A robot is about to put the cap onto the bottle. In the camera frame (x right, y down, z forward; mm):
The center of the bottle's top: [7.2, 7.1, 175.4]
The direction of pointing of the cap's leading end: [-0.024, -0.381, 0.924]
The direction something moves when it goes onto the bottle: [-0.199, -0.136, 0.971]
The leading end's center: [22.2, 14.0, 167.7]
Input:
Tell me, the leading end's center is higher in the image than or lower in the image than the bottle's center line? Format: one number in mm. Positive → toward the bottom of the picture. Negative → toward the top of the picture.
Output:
5.8

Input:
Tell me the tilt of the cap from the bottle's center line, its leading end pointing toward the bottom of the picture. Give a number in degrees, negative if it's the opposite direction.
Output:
-14

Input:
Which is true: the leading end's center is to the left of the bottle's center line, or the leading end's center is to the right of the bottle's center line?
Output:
right

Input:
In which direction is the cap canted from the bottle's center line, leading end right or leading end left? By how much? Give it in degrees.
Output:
right, 10°
